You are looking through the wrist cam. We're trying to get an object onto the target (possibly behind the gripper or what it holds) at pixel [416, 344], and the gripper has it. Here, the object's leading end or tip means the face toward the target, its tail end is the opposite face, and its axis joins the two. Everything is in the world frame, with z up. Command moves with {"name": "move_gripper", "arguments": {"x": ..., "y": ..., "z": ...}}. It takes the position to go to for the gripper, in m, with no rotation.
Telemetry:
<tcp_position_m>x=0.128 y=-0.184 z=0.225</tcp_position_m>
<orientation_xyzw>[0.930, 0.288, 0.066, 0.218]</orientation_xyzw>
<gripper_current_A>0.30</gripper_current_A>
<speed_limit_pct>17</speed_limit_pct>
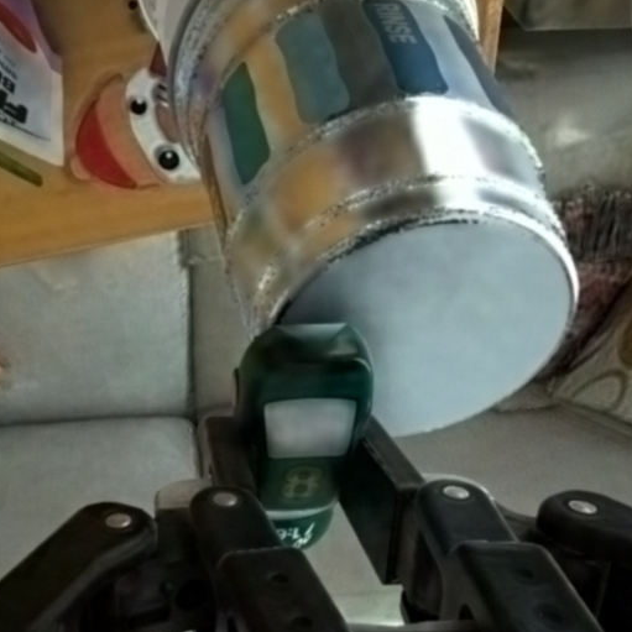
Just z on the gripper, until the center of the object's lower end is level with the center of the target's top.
{"name": "move_gripper", "arguments": {"x": 0.128, "y": -0.184, "z": 0.221}}
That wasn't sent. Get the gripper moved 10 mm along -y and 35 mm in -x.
{"name": "move_gripper", "arguments": {"x": 0.093, "y": -0.194, "z": 0.225}}
